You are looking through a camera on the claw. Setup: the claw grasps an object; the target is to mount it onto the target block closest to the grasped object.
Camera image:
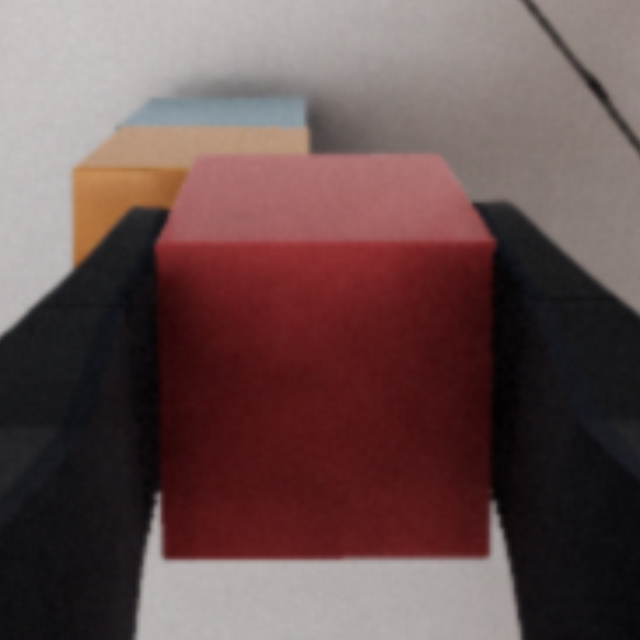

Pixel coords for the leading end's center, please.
[318, 272]

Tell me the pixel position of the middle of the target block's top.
[188, 284]

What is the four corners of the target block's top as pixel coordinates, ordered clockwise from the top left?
[68, 166], [309, 169], [306, 401], [71, 397]

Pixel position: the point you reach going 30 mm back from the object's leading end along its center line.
[324, 364]

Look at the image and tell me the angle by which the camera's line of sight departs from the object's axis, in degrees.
23°

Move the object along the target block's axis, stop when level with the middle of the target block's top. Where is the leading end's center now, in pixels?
[318, 264]

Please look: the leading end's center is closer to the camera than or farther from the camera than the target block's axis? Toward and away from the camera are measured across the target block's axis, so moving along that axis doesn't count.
closer
